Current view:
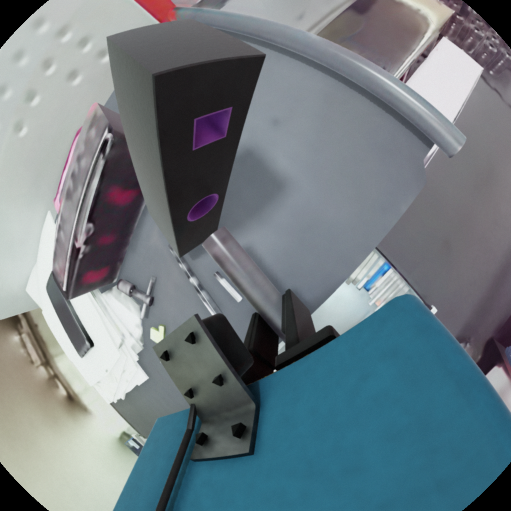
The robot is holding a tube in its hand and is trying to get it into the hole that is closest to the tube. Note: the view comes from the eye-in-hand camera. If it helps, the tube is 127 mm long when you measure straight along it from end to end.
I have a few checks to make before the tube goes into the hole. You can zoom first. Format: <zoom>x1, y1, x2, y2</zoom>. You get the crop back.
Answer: <zoom>150, 170, 300, 320</zoom>
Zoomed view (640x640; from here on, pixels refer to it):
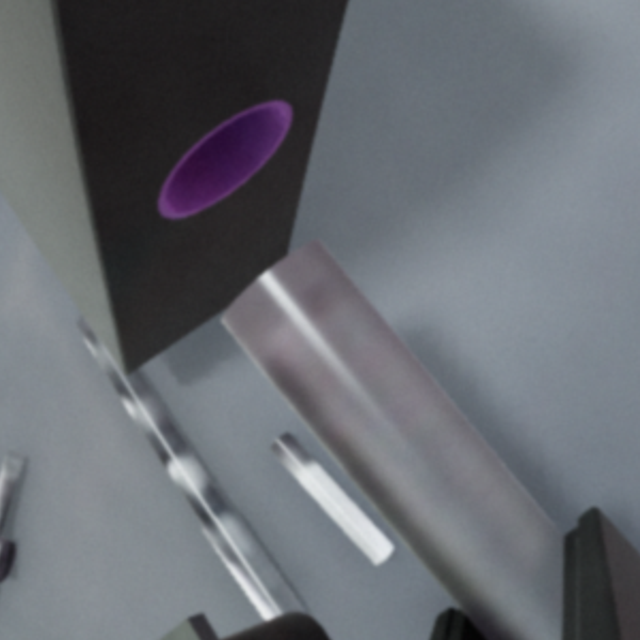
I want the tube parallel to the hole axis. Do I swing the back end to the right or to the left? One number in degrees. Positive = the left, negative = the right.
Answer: +1
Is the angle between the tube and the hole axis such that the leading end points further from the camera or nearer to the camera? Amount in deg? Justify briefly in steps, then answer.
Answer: If it were straight, the tube would be seen about 74° from end-on
It's seen about 80° from end-on
Its back end leans 80 - 74 = 6° further from the camera, so its leading end points nearer to the camera
Answer: Nearer, 6 deg
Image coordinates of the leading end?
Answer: [265, 274]
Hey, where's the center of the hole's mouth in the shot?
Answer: [226, 161]
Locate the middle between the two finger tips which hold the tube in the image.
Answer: [557, 611]
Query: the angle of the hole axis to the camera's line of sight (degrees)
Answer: 67 deg
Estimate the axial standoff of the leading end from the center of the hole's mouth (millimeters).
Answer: 20.7 mm
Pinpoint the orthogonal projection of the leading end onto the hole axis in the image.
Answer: [298, 253]
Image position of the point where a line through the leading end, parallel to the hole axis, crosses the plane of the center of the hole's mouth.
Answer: [192, 180]
